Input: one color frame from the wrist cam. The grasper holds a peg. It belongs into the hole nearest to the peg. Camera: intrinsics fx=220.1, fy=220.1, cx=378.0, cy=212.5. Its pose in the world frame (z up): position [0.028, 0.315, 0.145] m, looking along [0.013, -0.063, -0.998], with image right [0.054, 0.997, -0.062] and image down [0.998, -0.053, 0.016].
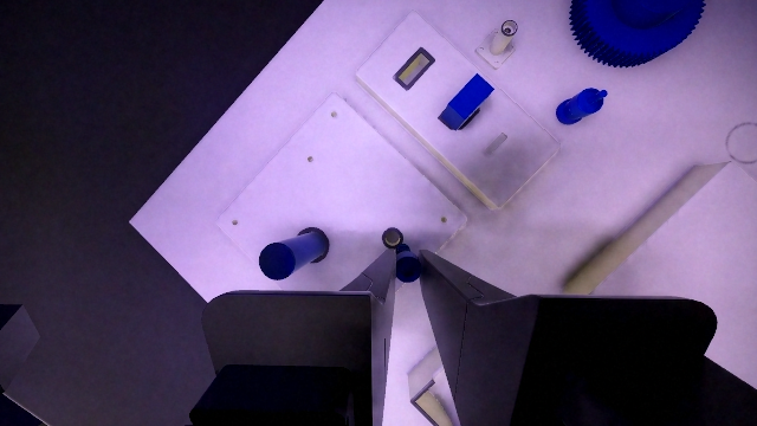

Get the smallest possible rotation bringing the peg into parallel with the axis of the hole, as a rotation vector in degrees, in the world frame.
[2, -8, 0]
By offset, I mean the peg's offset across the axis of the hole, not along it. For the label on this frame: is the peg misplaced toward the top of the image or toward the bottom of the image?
Bottom
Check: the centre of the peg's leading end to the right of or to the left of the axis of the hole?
right
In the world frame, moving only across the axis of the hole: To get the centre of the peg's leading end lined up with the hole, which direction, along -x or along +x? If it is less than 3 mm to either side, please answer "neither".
-x
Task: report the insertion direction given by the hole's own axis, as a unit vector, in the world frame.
[0.00, 0.00, -1.00]
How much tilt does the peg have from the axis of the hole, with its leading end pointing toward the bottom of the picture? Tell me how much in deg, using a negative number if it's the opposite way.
-8
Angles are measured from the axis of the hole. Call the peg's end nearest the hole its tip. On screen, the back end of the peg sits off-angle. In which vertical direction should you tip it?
Up
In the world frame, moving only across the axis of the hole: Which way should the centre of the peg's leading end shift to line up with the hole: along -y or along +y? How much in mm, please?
-y, 5.6 mm
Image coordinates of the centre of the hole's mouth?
(392, 238)
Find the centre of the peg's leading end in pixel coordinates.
(402, 250)
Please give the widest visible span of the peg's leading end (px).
14 px
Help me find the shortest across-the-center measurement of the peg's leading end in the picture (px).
13 px
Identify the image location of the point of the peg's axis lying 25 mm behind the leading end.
(407, 266)
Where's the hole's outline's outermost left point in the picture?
(385, 238)
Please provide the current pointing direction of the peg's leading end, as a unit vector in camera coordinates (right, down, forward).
[0.02, -0.15, 0.99]
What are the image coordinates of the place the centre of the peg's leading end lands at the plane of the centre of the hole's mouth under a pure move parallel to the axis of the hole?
(402, 249)
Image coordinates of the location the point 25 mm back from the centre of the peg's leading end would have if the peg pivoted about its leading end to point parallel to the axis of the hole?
(405, 259)
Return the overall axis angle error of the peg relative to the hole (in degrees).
8°
